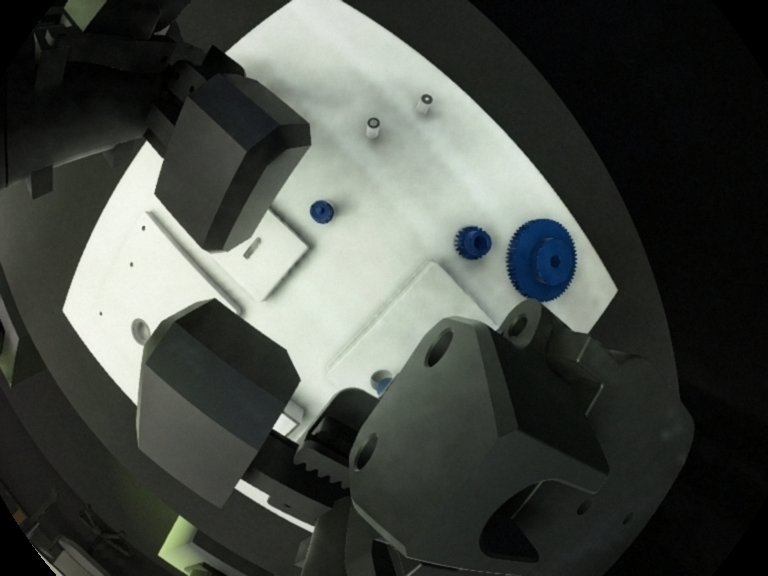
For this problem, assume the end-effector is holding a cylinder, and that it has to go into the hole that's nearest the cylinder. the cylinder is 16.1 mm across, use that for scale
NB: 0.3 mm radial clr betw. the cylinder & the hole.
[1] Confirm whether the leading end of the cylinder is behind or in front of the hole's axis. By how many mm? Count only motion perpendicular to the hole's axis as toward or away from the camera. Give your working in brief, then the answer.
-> Leading end at [388, 389], hole at [382, 381]
Gap along the axis ≈ 5.8 mm
Pushed straight in, it lands at [387, 385]
Its miss has a component of 5.2 px away from the viewer
Scale that way ≈ 1.29 px/mm
Offset = 5.2 / 1.29 = 4.0 mm
Answer: 4.0 mm behind
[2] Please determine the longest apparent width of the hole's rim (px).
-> 25
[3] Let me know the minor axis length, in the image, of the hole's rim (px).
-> 22
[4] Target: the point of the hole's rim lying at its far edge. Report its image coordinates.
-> [385, 391]
